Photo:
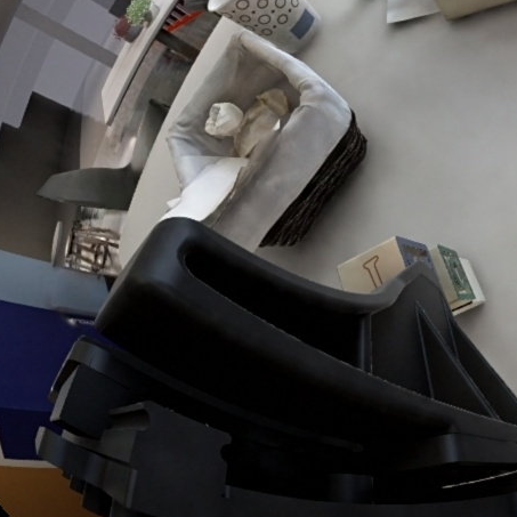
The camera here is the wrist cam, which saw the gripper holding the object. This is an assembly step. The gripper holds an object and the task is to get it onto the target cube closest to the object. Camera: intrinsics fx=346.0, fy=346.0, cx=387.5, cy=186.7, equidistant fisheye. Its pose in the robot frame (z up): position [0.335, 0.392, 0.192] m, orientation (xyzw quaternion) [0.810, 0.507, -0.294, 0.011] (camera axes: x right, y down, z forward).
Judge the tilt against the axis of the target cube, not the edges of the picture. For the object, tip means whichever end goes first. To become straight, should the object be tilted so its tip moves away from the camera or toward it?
It should be tilted so its tip moves away from the camera.
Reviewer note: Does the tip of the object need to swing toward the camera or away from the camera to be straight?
The tip needs to swing 2° away from the camera.
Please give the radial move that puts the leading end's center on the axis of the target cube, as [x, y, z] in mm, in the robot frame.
[-1.4, 2.0, 0.0]
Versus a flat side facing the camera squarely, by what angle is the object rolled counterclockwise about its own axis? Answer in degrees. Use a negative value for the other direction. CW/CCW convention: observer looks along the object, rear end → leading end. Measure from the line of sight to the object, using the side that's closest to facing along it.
24
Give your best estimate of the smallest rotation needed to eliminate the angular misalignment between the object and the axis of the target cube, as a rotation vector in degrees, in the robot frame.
[-2, 0, 0]
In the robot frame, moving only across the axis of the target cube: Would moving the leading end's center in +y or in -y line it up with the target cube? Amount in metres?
+y, 0.002 m
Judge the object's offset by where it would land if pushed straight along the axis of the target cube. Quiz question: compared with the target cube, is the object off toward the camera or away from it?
Away from it
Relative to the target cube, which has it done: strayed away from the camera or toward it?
away
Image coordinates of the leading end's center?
(409, 287)
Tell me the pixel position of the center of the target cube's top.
(421, 283)
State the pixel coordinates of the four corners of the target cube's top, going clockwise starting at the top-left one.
(386, 268), (437, 243), (460, 299), (405, 323)
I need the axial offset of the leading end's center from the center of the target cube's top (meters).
0.010 m
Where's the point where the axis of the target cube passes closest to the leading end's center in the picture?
(412, 283)
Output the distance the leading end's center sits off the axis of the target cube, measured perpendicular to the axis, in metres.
0.002 m
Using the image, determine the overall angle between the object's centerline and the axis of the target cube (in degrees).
2 degrees
